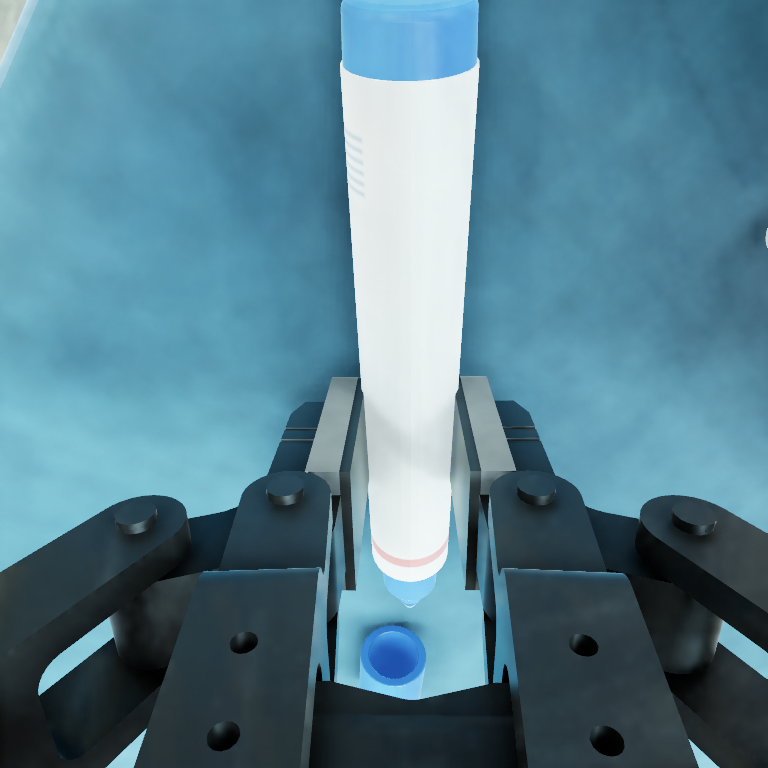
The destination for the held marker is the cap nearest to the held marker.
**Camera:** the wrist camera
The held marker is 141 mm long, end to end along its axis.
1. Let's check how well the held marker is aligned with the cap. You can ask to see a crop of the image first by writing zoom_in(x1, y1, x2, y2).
zoom_in(280, 530, 500, 750)
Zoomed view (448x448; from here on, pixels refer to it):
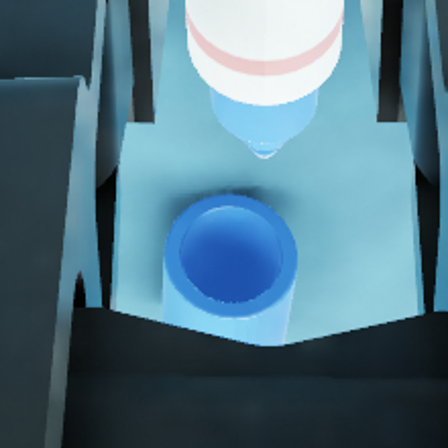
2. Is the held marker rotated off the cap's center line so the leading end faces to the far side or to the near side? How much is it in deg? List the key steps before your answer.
If it were straight, the held marker would be seen about 34° from end-on
It's seen about 30° from end-on
Its back end leans 34 - 30 = 4° to the near side, so its leading end points to the far side
Answer: 4 degrees to the far side
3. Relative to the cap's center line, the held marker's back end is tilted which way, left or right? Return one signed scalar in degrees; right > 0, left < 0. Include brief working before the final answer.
Leading end at [264, 153]
20 mm back along its center line: [264, 65]
If it were straight, that would be at [276, 55]
The difference has a component of 11.0 px left
At about 8.33 px/mm, that's 11.0 / 8.33 = 1.3 mm
Its back end leans asin(1.3 / 20) = 4° that way, so its leading end points right
Answer: -4
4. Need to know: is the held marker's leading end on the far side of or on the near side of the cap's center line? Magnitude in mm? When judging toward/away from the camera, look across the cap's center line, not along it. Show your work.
Leading end at [264, 153], cap at [231, 253]
Gap along the axis ≈ 23.9 mm
Pushed straight in, it lands at [251, 253]
Its miss has a component of 3.0 px to the far side
Scale that way ≈ 6.62 px/mm
Offset = 3.0 / 6.62 = 0.5 mm
Answer: 0.5 mm to the far side
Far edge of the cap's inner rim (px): [236, 208]
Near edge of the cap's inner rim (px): [225, 301]
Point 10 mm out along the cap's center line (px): [235, 213]
